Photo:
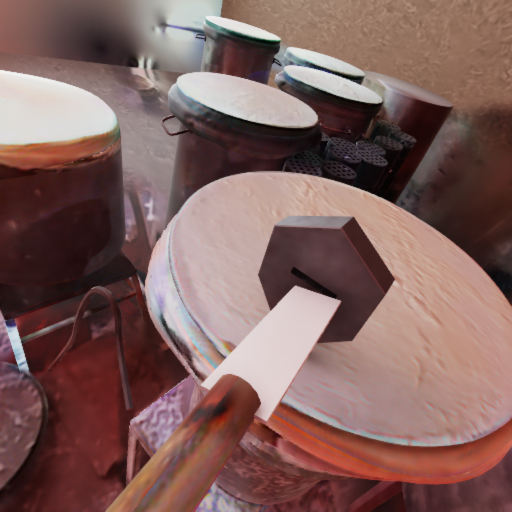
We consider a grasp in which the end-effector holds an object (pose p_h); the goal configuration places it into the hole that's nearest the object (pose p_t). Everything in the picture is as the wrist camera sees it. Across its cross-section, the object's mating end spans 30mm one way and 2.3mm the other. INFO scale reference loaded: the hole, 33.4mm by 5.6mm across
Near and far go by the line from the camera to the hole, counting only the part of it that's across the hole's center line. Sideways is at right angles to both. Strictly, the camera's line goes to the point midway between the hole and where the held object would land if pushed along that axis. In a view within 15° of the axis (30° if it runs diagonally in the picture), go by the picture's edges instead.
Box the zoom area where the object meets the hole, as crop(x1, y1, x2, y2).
crop(150, 170, 400, 420)
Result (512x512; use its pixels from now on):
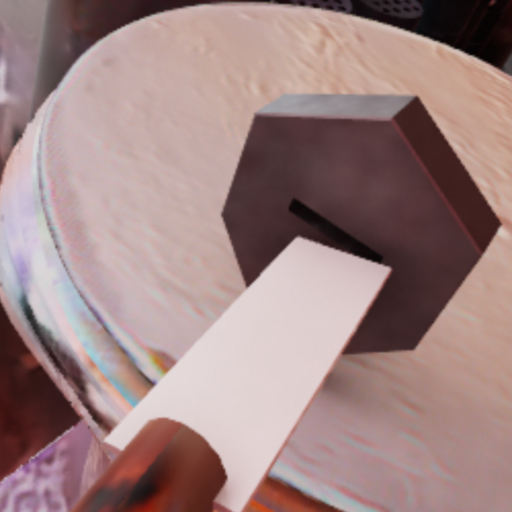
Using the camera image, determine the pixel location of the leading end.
(342, 254)
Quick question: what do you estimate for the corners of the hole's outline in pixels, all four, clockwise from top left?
(293, 197), (383, 257), (376, 269), (287, 209)
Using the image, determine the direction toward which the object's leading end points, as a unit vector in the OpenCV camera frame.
[0.49, -0.36, 0.79]
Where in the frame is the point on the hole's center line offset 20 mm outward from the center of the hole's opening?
(302, 264)
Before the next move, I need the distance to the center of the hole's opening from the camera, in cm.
21.2 cm
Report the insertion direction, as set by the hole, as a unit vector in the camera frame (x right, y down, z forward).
[0.58, -0.41, 0.70]
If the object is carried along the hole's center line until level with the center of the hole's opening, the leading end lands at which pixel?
(353, 242)
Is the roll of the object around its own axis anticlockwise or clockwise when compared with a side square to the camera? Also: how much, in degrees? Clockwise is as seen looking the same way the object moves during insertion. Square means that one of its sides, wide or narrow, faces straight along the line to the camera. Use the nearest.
anticlockwise, 22°
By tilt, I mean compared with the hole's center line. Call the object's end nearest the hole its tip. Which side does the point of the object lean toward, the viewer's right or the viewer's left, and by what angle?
The viewer's left, 3°
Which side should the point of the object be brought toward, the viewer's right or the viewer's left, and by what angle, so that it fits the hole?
The viewer's right, 3°
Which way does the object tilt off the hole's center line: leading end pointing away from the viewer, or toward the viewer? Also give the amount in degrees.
away, 7°
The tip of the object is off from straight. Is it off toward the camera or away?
away
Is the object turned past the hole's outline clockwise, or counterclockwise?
counterclockwise
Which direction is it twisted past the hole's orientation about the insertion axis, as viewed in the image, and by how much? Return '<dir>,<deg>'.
counterclockwise,15
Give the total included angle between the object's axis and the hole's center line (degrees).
8°
